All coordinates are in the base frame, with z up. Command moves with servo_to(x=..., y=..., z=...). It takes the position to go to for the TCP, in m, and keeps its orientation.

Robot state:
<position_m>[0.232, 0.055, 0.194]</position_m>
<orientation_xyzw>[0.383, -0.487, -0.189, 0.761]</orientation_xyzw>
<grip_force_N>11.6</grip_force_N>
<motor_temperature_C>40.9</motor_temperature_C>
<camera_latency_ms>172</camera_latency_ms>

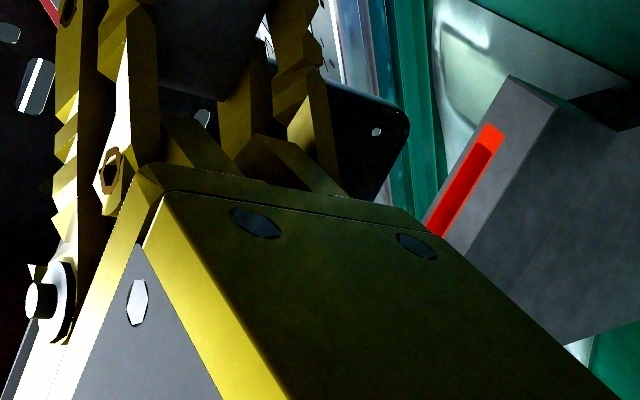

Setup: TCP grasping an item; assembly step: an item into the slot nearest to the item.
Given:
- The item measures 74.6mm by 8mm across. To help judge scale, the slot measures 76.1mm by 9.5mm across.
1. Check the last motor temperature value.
40.9 C
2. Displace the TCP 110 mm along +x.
servo_to(x=0.342, y=0.055, z=0.194)
